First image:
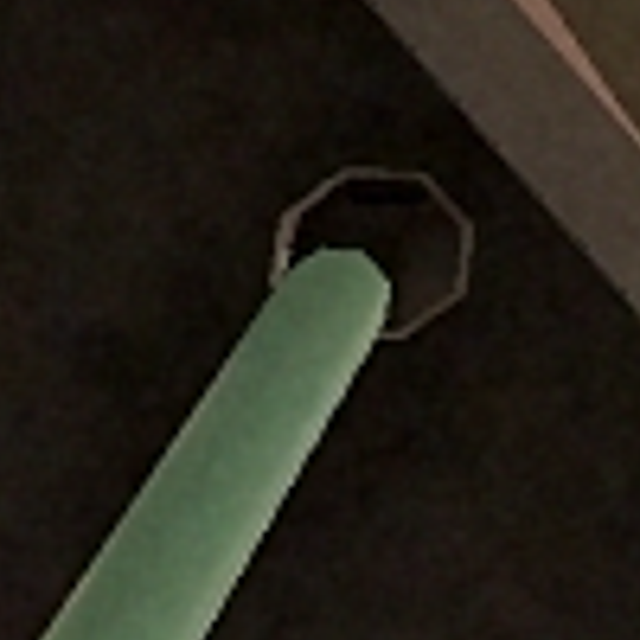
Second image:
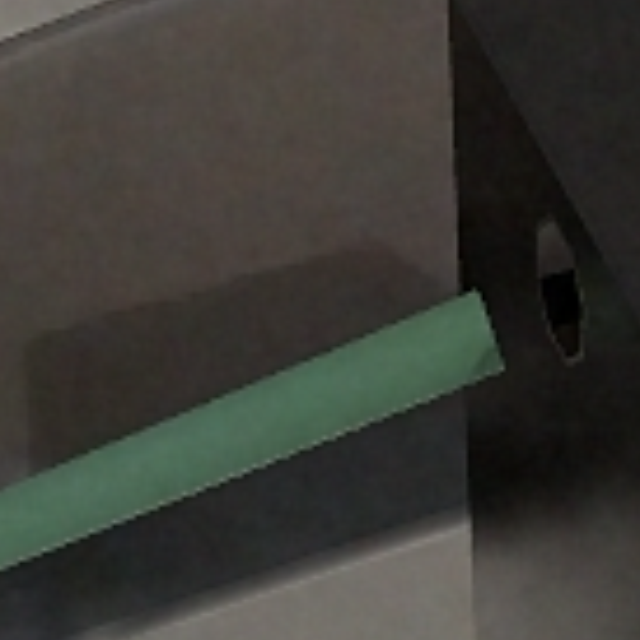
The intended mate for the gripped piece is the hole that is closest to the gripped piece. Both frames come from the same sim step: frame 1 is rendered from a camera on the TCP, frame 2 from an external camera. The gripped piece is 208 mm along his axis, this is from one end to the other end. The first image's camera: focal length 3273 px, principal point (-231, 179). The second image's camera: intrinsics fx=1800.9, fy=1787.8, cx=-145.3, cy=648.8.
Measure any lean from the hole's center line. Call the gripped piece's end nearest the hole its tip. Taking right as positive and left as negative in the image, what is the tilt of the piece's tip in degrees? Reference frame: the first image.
8°
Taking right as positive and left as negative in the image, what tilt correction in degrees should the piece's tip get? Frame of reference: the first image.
-8°
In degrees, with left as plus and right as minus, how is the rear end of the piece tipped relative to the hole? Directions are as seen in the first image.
+8°
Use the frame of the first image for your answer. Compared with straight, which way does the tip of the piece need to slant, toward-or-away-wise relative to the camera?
Away from the camera
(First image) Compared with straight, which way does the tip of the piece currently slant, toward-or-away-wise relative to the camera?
Toward the camera
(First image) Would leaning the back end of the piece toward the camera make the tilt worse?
No
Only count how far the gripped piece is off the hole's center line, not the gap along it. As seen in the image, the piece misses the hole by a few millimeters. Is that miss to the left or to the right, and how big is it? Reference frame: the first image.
To the left, 1 mm
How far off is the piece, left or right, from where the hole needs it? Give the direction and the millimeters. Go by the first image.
1 mm left
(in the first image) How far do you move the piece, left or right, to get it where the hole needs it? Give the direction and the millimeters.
1 mm right
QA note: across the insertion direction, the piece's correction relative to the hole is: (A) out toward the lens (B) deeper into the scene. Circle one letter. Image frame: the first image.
A
